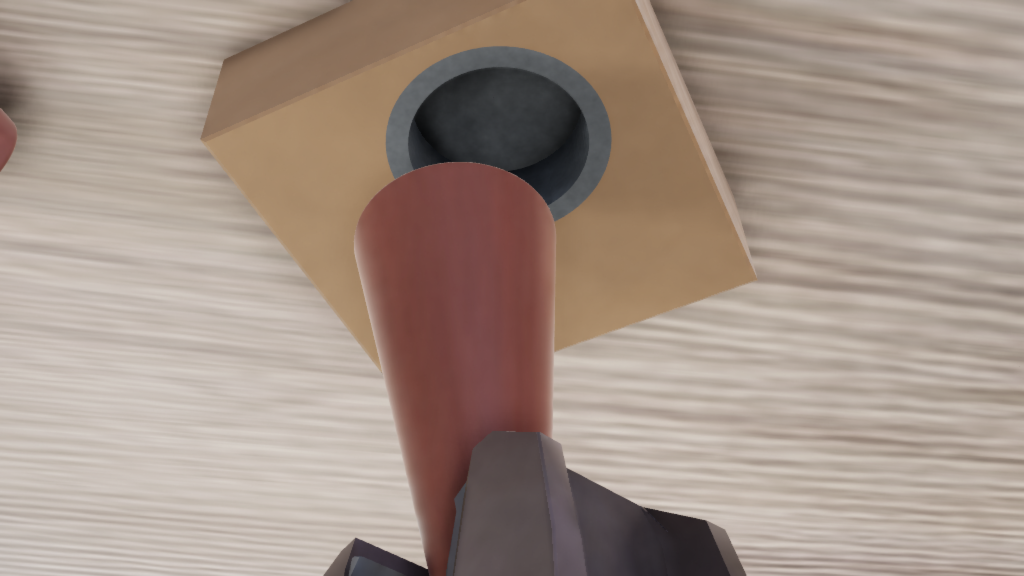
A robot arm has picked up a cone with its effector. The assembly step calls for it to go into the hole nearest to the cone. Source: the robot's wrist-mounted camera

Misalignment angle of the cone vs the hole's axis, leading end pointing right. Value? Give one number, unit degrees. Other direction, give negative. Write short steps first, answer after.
Leading end at (455, 241)
30 mm back along its center line: (473, 432)
If it were straight, that would be at (454, 427)
The difference has a component of 18.8 px right
At about 9.88 px/mm, that's 18.8 / 9.88 = 1.9 mm
Its rear end leans asin(1.9 / 30) = 4° that way, so its leading end points left
=> -4
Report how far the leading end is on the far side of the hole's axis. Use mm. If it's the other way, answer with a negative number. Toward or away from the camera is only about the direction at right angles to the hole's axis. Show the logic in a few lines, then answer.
Leading end at (455, 241), hole at (498, 146)
Gap along the axis ≈ 27.5 mm
Pushed straight in, it lands at (456, 116)
Its miss has a component of 30.5 px towards the camera
Scale that way ≈ 6.04 px/mm
Offset = 30.5 / 6.04 = 5.0 mm
=> -5.0
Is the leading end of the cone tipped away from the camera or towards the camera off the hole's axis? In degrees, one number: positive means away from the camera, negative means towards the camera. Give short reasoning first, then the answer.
Leading end at (455, 241)
30 mm back along its center line: (473, 432)
If it were straight, that would be at (454, 427)
The difference has a component of 5.2 px away from the camera
At about 6.66 px/mm, that's 5.2 / 6.66 = 0.8 mm
Its rear end leans asin(0.8 / 30) = 2° that way, so its leading end points towards the camera
=> -2
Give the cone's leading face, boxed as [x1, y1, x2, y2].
[354, 160, 555, 314]
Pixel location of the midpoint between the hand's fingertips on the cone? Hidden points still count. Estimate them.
(499, 538)
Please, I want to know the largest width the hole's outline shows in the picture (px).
181
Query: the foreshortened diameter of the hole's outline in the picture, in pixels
150
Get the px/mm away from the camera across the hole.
5.9
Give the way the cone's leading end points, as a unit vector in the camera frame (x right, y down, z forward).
[-0.10, -0.67, 0.73]
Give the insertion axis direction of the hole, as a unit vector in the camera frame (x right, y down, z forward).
[-0.03, -0.66, 0.75]
